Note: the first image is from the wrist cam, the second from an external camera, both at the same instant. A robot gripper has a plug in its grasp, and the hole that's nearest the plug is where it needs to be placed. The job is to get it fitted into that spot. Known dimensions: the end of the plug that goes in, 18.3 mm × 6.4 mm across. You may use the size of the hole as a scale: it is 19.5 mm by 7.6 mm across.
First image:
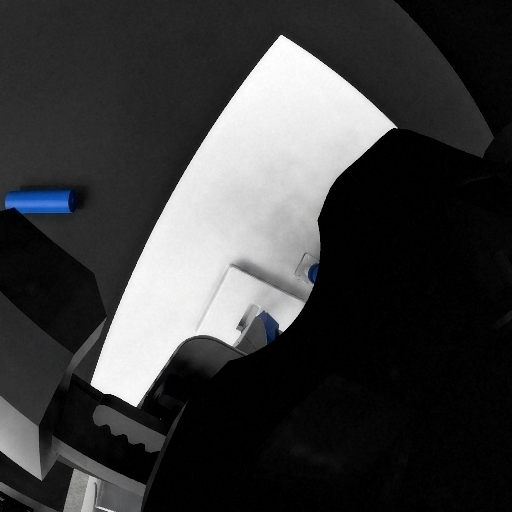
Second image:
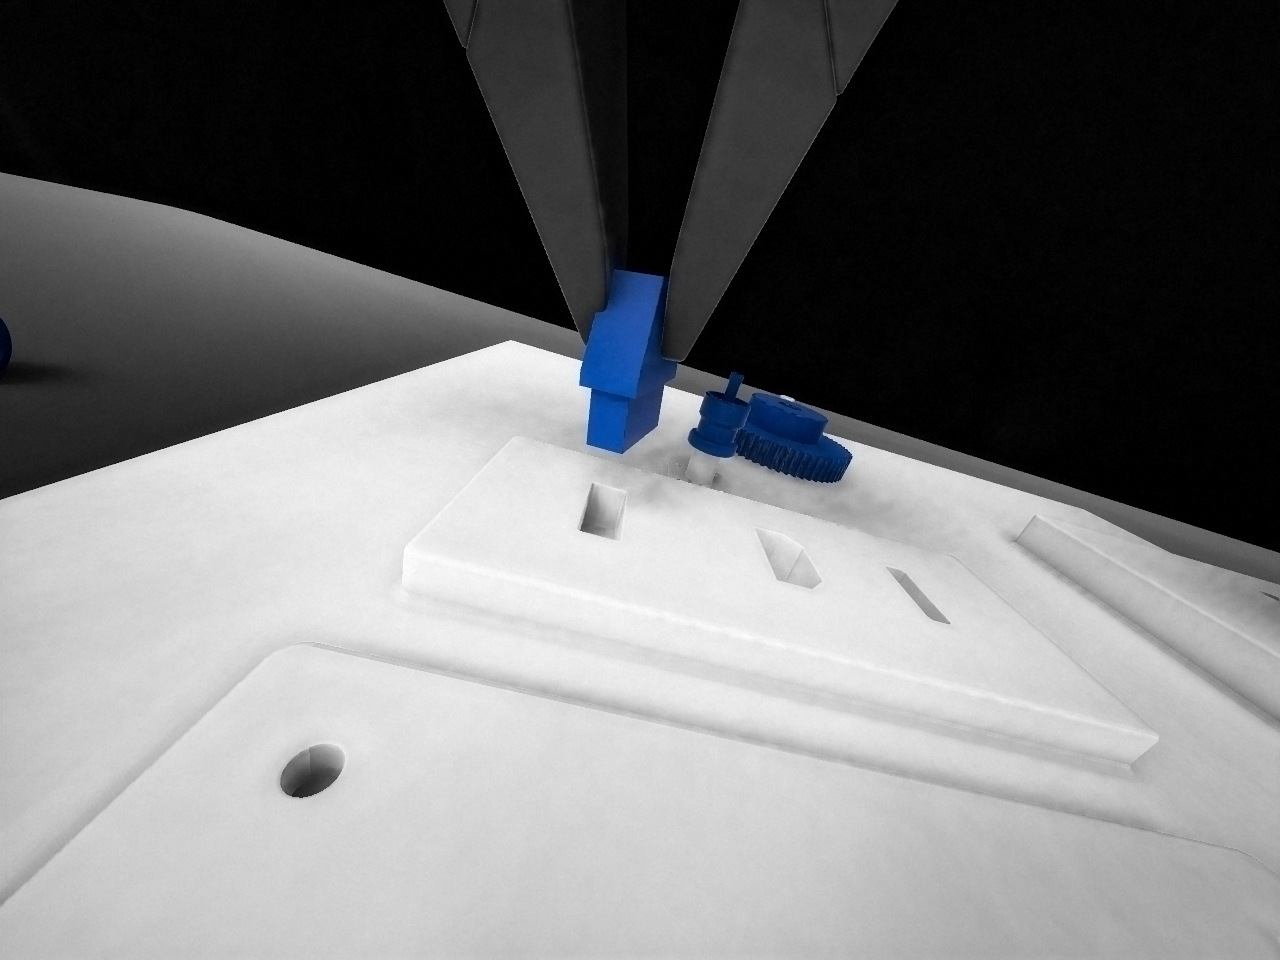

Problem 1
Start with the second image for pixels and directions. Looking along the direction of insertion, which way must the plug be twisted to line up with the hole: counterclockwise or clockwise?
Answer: counterclockwise

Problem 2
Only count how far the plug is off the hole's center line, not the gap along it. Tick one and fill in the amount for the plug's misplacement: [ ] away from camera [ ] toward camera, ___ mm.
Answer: Away from camera, 2 mm

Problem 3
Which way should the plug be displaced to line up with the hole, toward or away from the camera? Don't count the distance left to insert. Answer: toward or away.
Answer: toward

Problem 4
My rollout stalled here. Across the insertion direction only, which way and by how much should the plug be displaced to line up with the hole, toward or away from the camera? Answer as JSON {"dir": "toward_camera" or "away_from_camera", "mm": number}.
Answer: {"dir": "toward_camera", "mm": 2}

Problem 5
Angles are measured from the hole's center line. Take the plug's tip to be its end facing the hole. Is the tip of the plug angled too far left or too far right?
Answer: Too far right

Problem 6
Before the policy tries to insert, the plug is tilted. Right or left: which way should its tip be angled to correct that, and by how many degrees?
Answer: Left, 8 degrees

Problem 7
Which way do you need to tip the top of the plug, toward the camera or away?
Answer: away

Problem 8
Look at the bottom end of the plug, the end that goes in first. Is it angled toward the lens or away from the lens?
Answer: away

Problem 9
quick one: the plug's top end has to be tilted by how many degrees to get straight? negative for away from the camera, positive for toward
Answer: -2°
